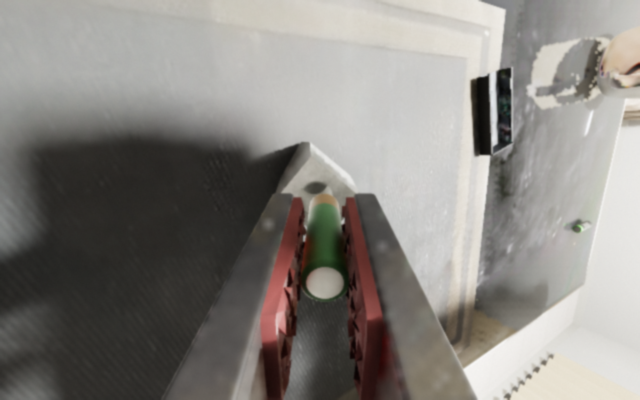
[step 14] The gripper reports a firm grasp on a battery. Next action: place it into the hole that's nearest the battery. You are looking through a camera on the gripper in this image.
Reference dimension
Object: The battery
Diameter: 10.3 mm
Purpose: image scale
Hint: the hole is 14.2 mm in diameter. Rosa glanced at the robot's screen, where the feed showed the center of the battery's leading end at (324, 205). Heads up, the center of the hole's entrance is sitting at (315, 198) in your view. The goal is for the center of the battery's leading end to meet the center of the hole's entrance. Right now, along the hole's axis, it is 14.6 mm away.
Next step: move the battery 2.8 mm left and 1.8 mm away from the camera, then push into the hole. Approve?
Not yet. Tilt the battery's rear end 3° right, pivoting on its leading end. Then make that move, and slide it straight in.
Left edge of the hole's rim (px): (298, 200)
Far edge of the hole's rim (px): (317, 214)
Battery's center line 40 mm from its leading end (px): (324, 271)
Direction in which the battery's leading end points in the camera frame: [0.01, -0.34, 0.94]
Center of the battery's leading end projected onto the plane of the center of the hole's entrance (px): (322, 193)
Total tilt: 3°
